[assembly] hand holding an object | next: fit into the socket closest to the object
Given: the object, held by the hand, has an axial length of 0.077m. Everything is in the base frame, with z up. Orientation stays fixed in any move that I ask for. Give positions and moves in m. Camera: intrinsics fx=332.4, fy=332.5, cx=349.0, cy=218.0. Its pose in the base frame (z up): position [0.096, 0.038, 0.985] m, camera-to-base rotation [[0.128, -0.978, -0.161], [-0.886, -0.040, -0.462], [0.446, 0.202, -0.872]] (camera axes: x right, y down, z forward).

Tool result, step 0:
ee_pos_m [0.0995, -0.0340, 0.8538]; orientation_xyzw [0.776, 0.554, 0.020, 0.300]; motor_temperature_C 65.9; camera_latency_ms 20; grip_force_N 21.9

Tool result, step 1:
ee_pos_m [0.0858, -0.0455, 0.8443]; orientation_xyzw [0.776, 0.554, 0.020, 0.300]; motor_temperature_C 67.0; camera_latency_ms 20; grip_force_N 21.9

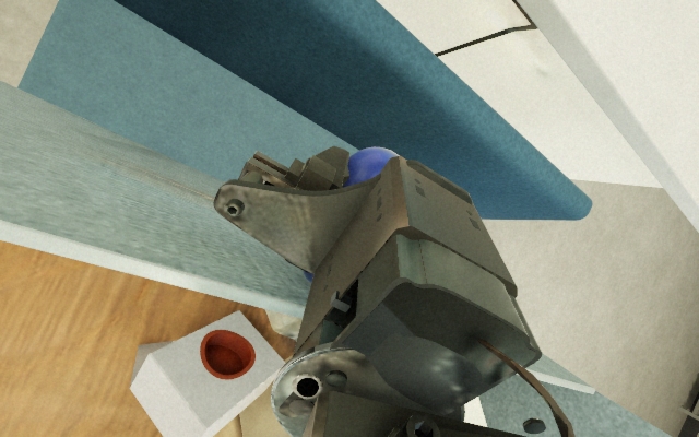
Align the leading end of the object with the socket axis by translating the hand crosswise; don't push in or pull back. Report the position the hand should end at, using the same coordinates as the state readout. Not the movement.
[0.0934, -0.0372, 0.8337]
